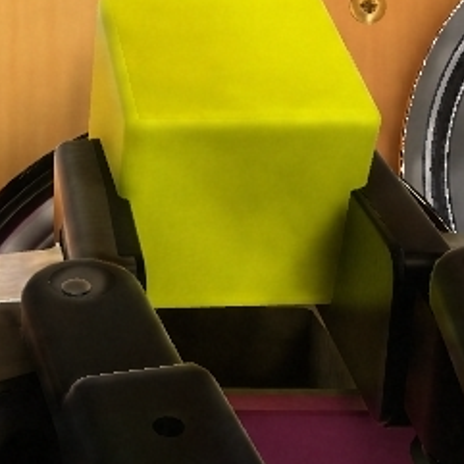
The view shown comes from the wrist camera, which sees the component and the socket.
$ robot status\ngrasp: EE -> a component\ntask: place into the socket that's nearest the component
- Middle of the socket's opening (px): [223, 343]
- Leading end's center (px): [205, 235]
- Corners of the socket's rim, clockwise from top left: [101, 305], [310, 307], [366, 389], [118, 387]
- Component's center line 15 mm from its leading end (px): [218, 143]
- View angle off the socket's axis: 70°
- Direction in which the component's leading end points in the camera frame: [-0.05, 0.81, 0.58]
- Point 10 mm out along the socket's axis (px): [226, 274]
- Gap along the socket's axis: 17 mm
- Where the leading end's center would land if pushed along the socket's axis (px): [199, 359]

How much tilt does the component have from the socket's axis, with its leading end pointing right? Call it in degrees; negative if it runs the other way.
-5

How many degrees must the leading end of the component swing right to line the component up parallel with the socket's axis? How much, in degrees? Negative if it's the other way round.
5

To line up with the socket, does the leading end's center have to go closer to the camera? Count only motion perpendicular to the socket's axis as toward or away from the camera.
No

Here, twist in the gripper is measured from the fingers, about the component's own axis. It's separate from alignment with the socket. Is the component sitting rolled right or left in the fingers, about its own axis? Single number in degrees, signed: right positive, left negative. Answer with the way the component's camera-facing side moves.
1

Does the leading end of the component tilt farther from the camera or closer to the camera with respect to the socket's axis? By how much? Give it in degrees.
24° farther

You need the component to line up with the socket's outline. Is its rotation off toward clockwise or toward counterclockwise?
It's off toward counterclockwise.

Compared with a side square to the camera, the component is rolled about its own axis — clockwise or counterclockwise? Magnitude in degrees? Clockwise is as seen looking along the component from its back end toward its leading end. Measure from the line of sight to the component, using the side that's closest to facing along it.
16° counterclockwise

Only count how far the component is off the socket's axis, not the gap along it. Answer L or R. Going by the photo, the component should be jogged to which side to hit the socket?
R

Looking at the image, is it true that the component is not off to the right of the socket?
Yes
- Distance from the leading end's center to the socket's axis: 7 mm
